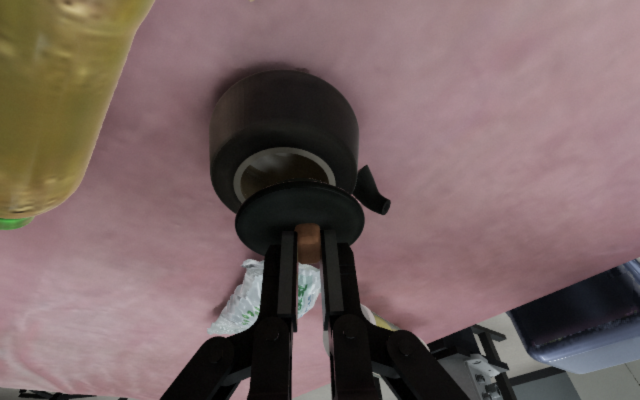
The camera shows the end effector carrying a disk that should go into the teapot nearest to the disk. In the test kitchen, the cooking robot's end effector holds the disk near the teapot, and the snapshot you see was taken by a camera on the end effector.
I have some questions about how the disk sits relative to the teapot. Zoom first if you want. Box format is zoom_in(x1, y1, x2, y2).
zoom_in(200, 50, 430, 280)
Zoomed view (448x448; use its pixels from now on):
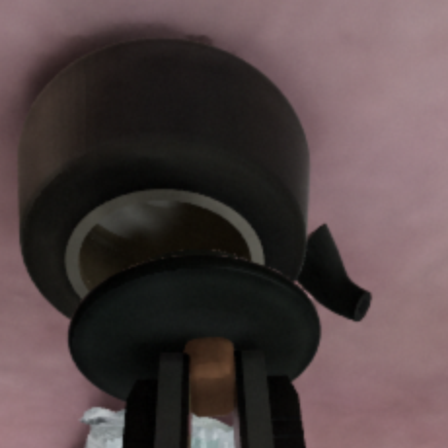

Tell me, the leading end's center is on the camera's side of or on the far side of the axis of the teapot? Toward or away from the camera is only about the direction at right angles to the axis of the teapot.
Camera's side

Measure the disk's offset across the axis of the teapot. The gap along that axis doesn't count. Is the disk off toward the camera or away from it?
toward
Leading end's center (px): (194, 306)
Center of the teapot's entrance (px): (166, 269)
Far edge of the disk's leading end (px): (193, 354)
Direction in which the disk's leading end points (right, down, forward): [-0.07, -0.76, 0.65]
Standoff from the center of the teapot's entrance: 26.3 mm
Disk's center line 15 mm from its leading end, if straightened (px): (196, 353)
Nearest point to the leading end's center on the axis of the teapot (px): (165, 338)
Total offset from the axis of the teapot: 14.6 mm
